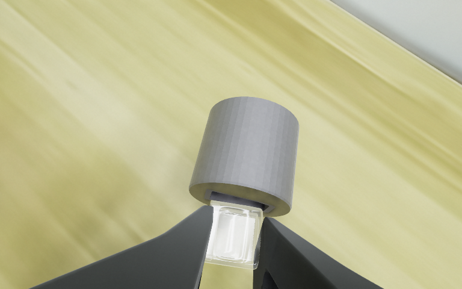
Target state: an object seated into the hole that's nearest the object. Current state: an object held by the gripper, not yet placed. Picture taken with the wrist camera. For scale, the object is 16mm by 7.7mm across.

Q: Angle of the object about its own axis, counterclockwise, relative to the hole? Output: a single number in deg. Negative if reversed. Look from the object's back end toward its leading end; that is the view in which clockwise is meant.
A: 7
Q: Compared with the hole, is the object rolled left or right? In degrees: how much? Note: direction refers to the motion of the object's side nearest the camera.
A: left, 7°
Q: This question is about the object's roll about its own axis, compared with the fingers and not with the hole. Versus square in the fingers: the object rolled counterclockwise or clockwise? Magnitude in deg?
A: counterclockwise, 6°
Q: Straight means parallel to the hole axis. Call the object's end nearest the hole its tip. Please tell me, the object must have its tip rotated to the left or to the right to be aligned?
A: To the right.
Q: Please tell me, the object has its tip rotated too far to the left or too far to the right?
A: Too far to the left.
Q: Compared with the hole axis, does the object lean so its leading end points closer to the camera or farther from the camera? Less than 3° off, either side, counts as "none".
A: none
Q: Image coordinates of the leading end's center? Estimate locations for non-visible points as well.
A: (236, 205)
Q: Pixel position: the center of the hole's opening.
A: (238, 202)
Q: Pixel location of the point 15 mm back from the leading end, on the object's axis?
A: (229, 259)
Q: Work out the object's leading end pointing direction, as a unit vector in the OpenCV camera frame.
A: [0.14, -0.89, 0.43]
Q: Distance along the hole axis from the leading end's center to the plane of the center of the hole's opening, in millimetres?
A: 1.7 mm
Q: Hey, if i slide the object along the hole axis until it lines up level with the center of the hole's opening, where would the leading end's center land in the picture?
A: (237, 200)
